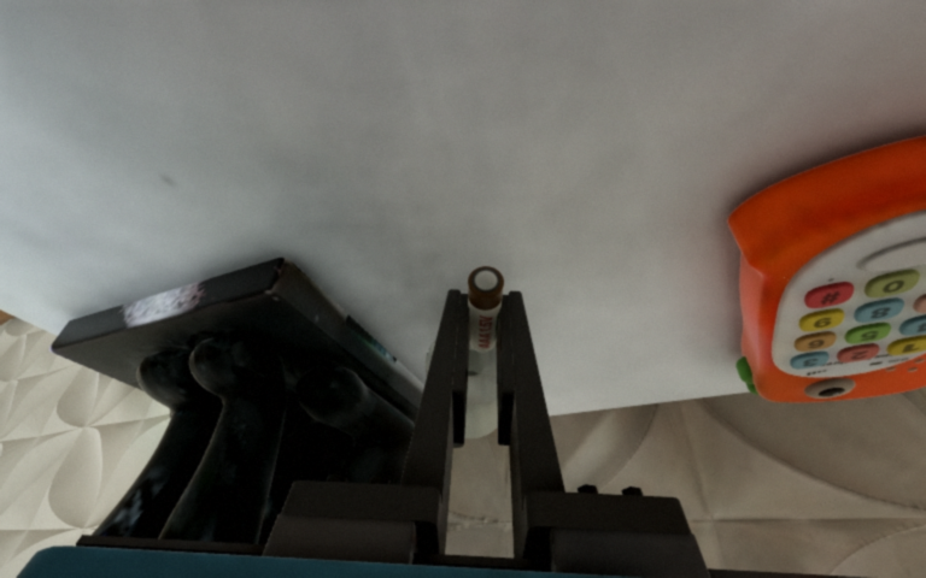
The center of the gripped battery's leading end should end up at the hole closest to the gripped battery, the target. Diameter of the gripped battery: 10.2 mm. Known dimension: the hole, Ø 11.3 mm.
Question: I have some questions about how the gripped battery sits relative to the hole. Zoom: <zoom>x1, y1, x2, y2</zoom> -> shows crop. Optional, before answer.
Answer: <zoom>410, 270, 580, 440</zoom>
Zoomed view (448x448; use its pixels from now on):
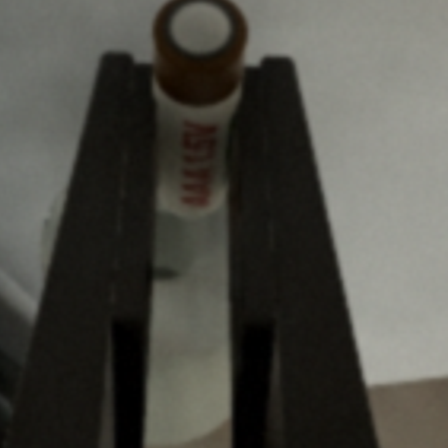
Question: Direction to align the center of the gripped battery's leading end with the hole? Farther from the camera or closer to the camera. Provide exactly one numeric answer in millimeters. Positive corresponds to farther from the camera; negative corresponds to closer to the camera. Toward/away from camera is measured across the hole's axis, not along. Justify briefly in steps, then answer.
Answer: Leading end at x=191, y=184, hole at x=160, y=245
Gap along the axis ≈ 11.6 mm
Pushed straight in, it lands at x=188, y=224
Its miss has a component of 22.0 px farther from the camera
Scale that way ≈ 6.03 px/mm
Offset = 22.0 / 6.03 = 3.6 mm
Final answer: -3.6
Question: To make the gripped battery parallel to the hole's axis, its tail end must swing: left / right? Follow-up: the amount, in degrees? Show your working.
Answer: Leading end at x=191, y=184
30 mm back along its center line: x=197, y=84
If it were straight, that would be at x=202, y=52
The difference has a component of 3.4 px left
At about 8.52 px/mm, that's 3.4 / 8.52 = 0.4 mm
Its tail end leans asin(0.4 / 30) = 1° that way, so its leading end points right
Final answer: Right, 1 deg
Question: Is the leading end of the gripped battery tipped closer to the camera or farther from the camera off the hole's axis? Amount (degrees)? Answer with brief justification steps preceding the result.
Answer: If it were straight, the gripped battery would be seen about 31° from end-on
It's seen about 23° from end-on
Its tail end leans 31 - 23 = 8° closer to the camera, so its leading end points farther from the camera
Final answer: Farther, 8 deg
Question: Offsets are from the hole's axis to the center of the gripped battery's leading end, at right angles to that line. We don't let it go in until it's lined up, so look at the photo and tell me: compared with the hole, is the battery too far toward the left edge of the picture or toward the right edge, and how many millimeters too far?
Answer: Toward the right edge, 3.9 mm
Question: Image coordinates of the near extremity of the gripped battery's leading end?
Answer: x=189, y=218
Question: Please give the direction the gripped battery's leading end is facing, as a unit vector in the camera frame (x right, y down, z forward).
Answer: [0.02, 0.49, 0.87]
